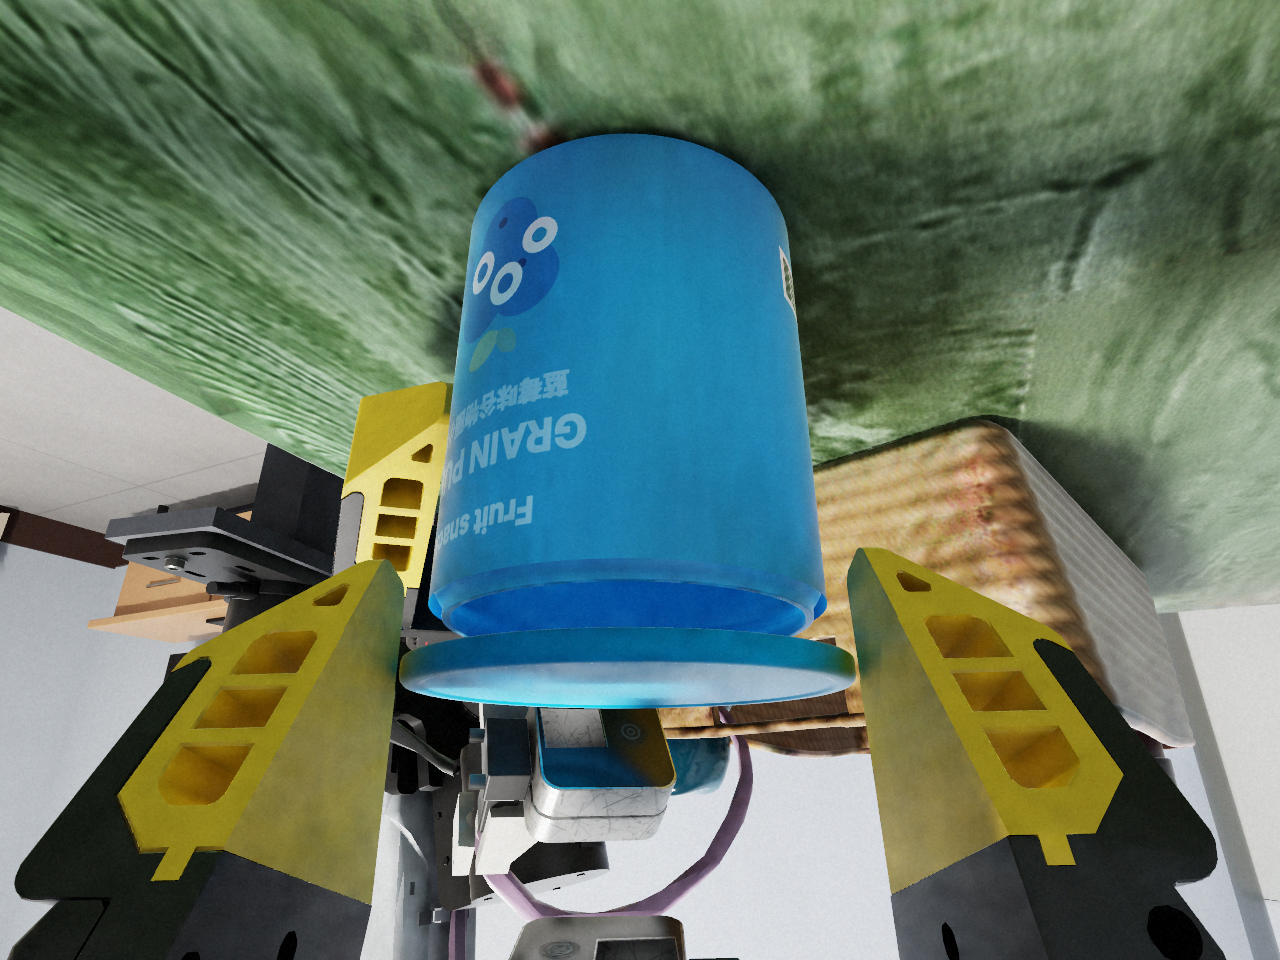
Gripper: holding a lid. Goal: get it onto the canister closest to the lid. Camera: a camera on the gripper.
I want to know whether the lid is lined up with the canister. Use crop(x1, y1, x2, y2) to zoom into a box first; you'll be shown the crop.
crop(140, 170, 930, 960)
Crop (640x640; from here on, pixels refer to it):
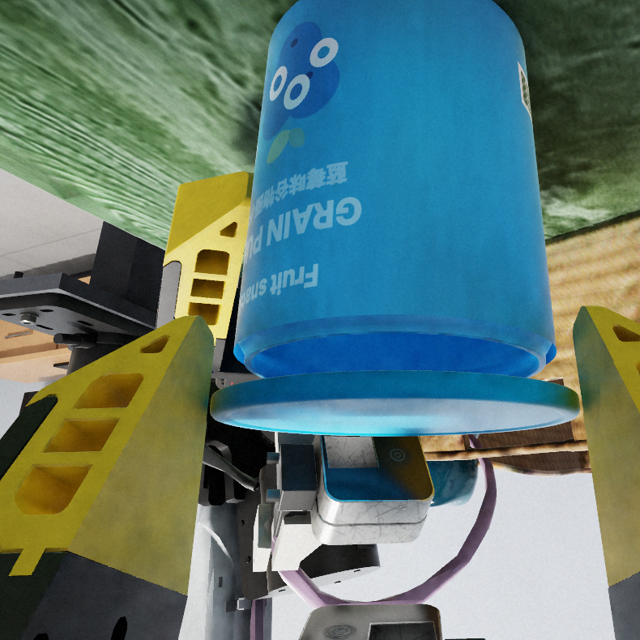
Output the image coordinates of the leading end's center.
(395, 402)
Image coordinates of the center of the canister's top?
(395, 370)
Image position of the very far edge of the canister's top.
(395, 395)
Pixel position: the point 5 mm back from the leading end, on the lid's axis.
(395, 420)
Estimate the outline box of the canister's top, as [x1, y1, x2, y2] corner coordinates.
[243, 331, 545, 395]
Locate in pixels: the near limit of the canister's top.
(395, 331)
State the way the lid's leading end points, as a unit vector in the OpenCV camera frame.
[0.00, -0.93, 0.38]
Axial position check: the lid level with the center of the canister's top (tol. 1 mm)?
no
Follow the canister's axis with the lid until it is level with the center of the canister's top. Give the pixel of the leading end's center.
(396, 365)
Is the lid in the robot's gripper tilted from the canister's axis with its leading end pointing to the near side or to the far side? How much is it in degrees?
near side, 1°
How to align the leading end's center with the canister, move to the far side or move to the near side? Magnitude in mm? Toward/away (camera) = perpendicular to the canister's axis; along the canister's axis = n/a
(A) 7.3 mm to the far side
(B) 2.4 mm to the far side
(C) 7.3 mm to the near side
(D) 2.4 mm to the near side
A
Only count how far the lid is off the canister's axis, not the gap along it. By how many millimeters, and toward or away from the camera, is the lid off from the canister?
7.3 mm toward the camera.
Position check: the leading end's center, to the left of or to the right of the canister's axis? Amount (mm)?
right, 0.1 mm
